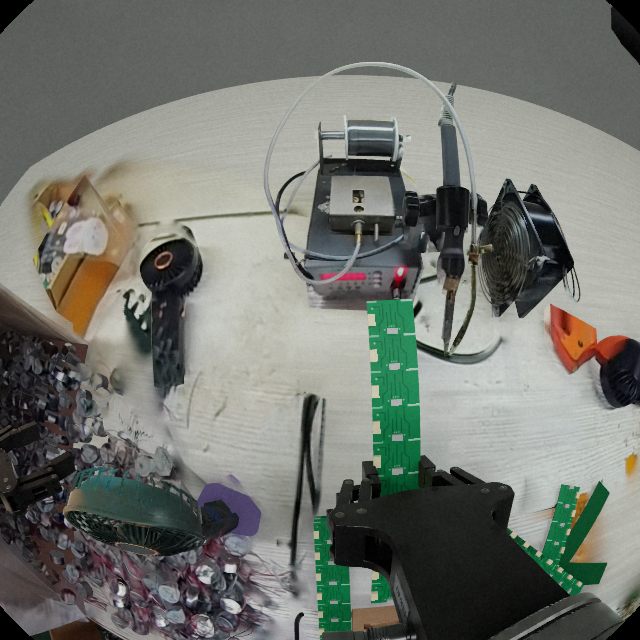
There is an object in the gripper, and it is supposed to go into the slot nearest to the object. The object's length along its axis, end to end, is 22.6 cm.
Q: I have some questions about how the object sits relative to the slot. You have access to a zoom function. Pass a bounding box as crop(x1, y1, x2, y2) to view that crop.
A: crop(320, 530, 430, 640)
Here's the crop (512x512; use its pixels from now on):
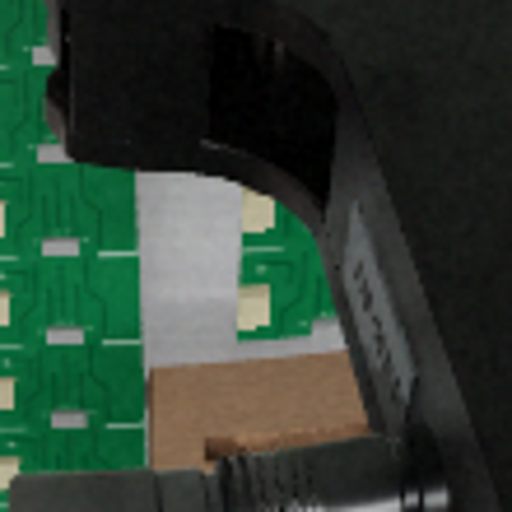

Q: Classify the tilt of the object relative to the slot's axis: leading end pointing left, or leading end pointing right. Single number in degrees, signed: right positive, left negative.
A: -2

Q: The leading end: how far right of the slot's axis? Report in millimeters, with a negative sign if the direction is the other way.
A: 3.9

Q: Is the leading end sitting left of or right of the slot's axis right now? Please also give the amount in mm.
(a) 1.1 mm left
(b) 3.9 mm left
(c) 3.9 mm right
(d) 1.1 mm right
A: c

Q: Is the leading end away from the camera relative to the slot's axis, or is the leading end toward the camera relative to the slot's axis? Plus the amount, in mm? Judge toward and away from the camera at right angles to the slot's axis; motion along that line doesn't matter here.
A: Toward, 1.7 mm

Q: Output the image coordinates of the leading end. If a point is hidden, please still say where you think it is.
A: [332, 336]

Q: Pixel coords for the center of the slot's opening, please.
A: [303, 441]

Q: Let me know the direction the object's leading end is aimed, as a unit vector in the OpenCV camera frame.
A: [0.03, 0.98, -0.20]

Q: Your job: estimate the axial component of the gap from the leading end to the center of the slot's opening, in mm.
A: 30.3 mm

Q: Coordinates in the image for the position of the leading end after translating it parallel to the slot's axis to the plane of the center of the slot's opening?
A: [326, 447]
